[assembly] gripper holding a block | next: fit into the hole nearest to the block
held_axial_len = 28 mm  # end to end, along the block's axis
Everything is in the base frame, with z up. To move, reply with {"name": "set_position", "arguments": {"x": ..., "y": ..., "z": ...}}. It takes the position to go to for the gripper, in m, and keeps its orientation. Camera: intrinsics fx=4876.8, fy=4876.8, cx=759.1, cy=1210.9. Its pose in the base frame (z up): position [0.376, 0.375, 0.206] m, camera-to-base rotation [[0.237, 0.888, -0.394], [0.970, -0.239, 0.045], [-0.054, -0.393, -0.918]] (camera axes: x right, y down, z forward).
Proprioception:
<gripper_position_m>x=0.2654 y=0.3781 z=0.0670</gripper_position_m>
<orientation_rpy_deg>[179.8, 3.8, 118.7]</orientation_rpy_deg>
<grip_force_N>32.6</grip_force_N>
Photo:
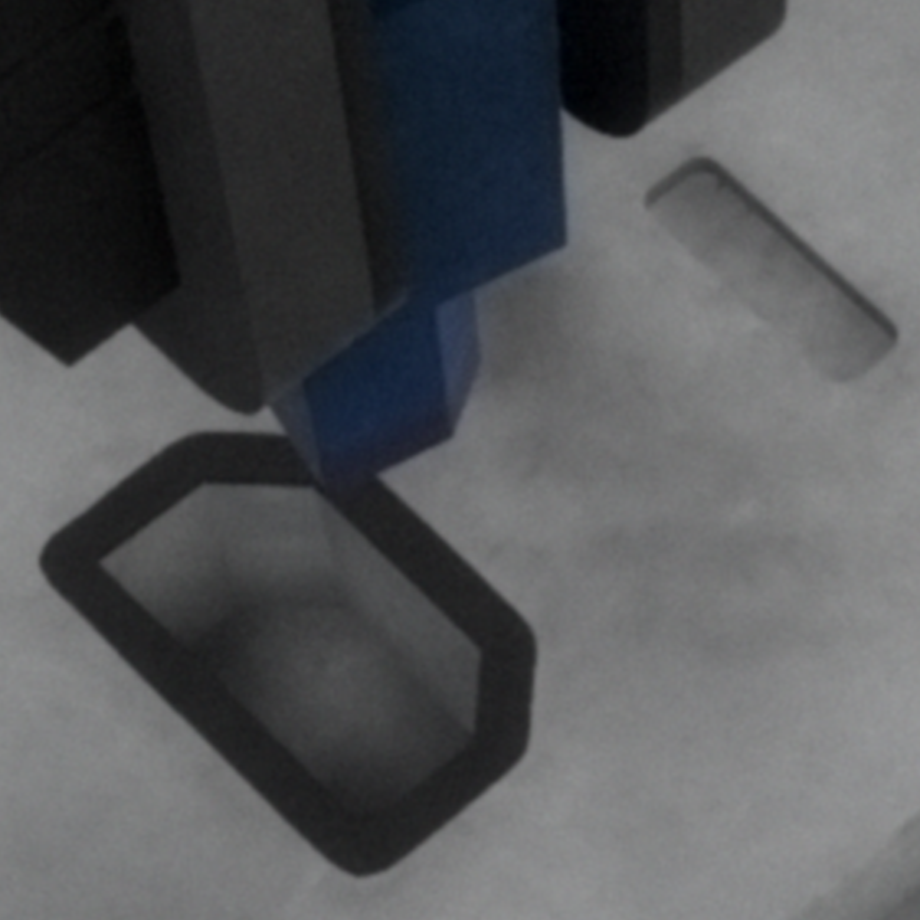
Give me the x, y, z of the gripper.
x=0.2654 y=0.3781 z=0.0670

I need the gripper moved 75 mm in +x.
{"name": "set_position", "arguments": {"x": 0.3404, "y": 0.3781, "z": 0.0670}}

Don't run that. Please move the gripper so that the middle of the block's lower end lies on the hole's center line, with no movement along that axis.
{"name": "set_position", "arguments": {"x": 0.2634, "y": 0.3744, "z": 0.0670}}

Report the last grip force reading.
32.6 N
